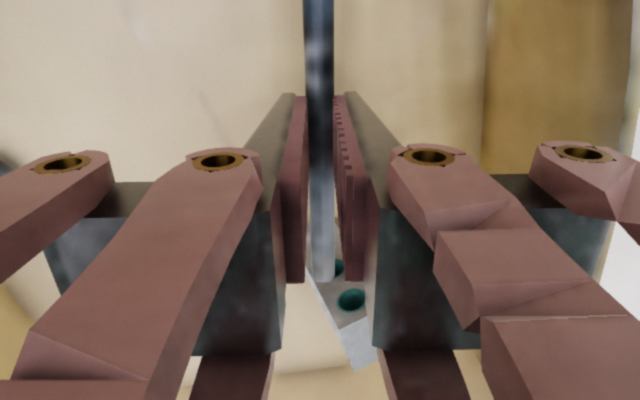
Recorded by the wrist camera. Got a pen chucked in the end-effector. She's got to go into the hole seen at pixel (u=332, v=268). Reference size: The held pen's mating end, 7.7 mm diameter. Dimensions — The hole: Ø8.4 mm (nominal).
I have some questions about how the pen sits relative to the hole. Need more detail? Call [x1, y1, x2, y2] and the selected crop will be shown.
[250, 200, 410, 360]
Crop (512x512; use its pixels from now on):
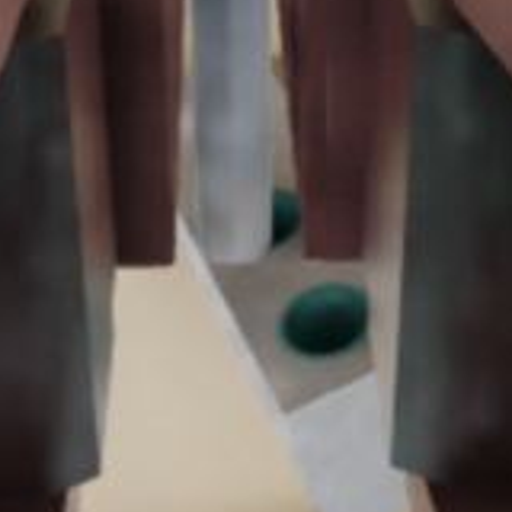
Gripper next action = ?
Tilt the pen's back end 16 degrees left and 2 degrees towards the camera, pivoting on its leading end. Shift the pen 0.4 cm right and 0.6 cm away from the camera. Then push it straight in.
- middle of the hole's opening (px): (263, 220)
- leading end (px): (235, 247)
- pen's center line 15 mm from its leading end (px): (232, 124)
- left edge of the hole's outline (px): (227, 234)
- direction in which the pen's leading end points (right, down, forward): [0.02, 0.90, 0.44]
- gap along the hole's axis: 0.3 cm
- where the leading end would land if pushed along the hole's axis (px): (243, 269)
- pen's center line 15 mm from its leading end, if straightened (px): (193, 137)
